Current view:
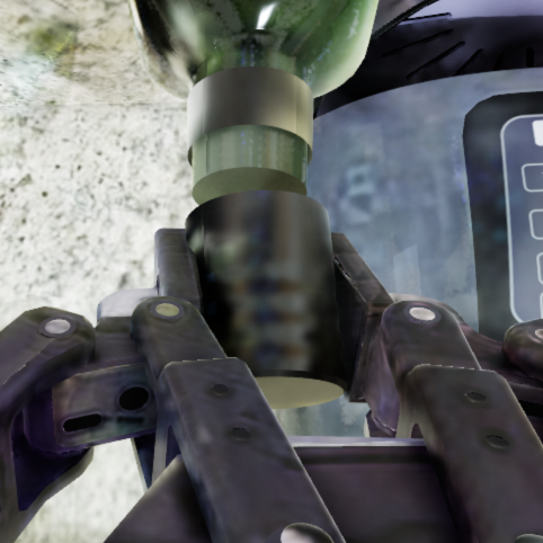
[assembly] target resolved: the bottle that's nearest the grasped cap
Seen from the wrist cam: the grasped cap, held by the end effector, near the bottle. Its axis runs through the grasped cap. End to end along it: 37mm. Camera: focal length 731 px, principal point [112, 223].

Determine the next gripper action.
Swing the grasped cap's rear end 3.7° to the left, pivoting on its leading end. Move the grasped cap 1.6 mm to the left and 13.0 mm away from the viewer. Then guide it straight on.
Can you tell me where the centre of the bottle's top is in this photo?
[248, 194]
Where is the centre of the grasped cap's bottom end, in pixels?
[255, 223]
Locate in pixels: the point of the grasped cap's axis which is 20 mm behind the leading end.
[261, 310]
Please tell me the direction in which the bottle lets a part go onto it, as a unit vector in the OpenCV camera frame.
[0.08, -0.91, 0.41]
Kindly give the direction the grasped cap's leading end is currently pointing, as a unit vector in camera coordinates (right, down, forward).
[0.02, -0.90, 0.43]
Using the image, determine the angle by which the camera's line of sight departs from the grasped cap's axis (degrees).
64.6°
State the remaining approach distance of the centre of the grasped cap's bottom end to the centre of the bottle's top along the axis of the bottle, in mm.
13.7 mm
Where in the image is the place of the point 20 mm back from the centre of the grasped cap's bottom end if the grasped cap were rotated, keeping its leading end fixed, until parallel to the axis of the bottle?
[255, 310]
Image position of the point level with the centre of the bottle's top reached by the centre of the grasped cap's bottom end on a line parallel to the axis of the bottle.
[255, 168]
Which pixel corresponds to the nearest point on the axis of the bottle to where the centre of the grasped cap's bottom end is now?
[248, 246]
